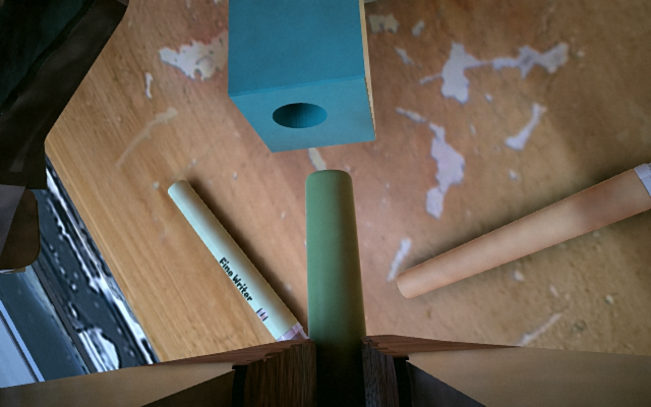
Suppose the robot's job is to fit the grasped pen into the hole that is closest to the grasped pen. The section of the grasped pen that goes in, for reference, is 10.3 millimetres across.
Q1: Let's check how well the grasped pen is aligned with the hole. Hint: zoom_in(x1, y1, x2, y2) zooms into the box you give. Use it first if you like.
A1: zoom_in(100, 17, 490, 407)
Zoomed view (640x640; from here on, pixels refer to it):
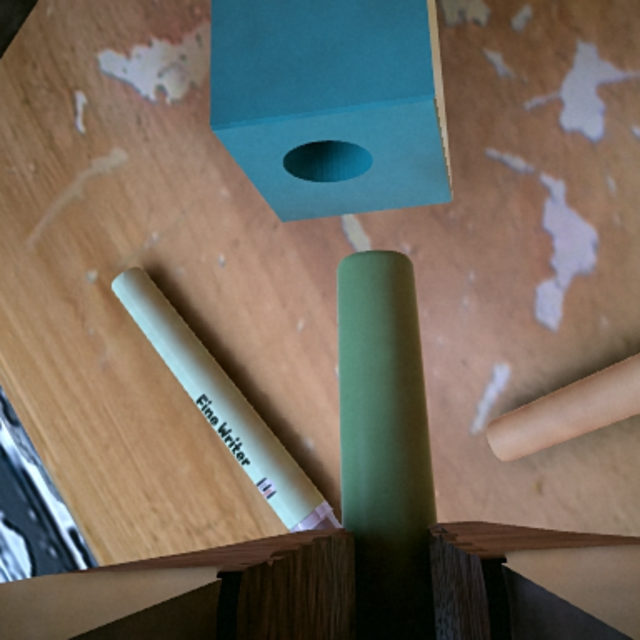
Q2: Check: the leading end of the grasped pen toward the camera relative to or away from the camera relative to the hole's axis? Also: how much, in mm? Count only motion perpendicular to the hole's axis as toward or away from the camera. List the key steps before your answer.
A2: Leading end at x=375, y=260, hole at x=328, y=162
Gap along the axis ≈ 14.4 mm
Pushed straight in, it lands at x=368, y=153
Its miss has a component of 7.7 px toward the camera
Scale that way ≈ 3.68 px/mm
Offset = 7.7 / 3.68 = 2.1 mm
So: toward, 2.1 mm
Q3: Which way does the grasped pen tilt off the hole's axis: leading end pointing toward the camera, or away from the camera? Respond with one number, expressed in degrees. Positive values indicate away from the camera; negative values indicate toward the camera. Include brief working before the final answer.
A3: If it were straight, the grasped pen would be seen about 70° from end-on
It's seen about 69° from end-on
Its rear end leans 70 - 69 = 1° toward the camera, so its leading end points away from the camera
So: 1
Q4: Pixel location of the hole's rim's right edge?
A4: x=373, y=160
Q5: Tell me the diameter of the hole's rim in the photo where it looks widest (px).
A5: 90 px
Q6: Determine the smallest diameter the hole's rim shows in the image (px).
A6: 42 px
